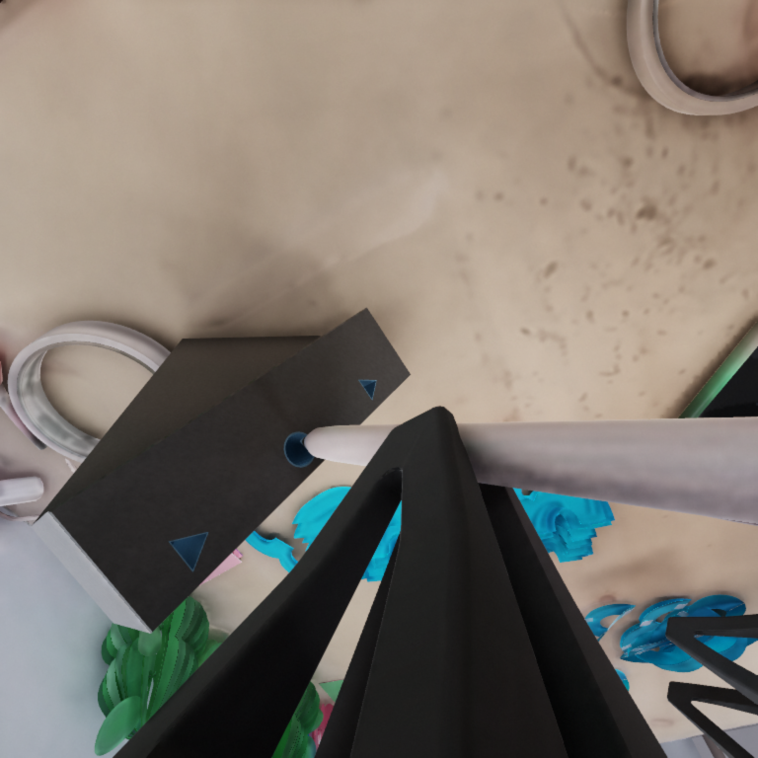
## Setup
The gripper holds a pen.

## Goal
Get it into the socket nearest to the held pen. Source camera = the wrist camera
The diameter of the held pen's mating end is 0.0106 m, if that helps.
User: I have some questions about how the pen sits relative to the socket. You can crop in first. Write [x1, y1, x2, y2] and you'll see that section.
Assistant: [270, 370, 390, 490]
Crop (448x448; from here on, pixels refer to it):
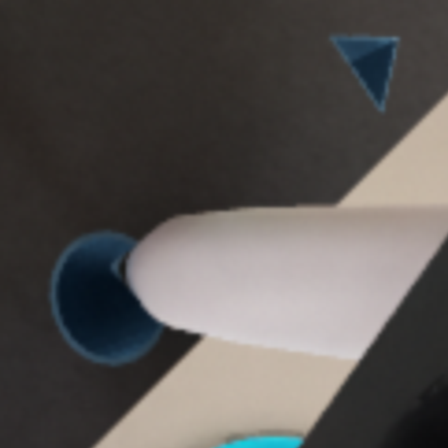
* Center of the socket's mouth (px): (110, 297)
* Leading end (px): (117, 266)
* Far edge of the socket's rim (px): (158, 277)
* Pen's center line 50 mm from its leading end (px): (383, 282)
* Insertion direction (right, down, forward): [-0.66, 0.33, 0.68]
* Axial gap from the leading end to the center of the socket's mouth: 1.8 mm
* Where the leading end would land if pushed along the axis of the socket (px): (107, 271)
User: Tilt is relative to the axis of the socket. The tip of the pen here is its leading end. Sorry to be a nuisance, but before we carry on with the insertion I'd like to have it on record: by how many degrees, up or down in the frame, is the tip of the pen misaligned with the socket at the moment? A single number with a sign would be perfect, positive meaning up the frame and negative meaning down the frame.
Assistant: +9°
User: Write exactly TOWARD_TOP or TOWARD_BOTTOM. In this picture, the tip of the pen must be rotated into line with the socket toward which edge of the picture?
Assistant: TOWARD_BOTTOM
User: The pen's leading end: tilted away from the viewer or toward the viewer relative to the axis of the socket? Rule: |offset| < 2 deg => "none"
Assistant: Away
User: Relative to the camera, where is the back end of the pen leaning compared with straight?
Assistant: Toward the camera
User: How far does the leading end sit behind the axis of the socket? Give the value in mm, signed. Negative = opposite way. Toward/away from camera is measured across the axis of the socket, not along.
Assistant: 0.7
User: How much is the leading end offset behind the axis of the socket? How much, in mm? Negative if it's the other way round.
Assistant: 0.7
